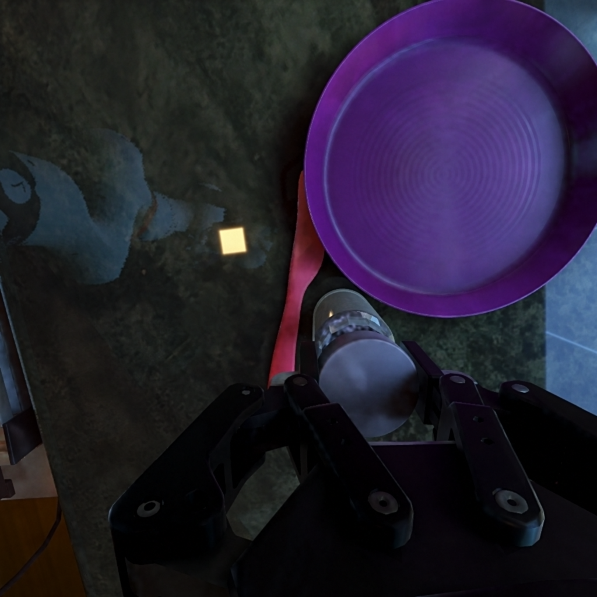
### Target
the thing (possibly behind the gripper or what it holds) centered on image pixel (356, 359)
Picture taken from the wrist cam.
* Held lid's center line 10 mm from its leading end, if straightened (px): [364, 385]
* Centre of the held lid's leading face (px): [361, 376]

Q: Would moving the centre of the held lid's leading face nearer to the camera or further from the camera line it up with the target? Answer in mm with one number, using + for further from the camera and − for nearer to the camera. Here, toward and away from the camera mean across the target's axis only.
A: -5.3

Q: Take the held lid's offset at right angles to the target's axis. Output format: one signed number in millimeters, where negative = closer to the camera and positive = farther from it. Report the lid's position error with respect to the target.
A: 5.3
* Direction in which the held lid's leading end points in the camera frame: [-0.01, -0.13, 0.99]
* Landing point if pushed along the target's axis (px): [359, 370]
